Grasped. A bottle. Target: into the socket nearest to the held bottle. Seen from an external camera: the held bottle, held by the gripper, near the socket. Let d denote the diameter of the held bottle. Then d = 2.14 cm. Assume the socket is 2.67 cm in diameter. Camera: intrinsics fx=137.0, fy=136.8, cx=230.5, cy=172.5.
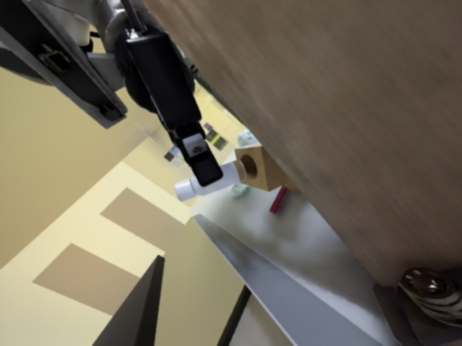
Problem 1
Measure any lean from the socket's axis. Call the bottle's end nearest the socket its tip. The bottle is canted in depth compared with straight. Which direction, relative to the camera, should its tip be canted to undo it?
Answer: Away from the camera

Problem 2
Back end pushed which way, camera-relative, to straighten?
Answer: Toward the camera.
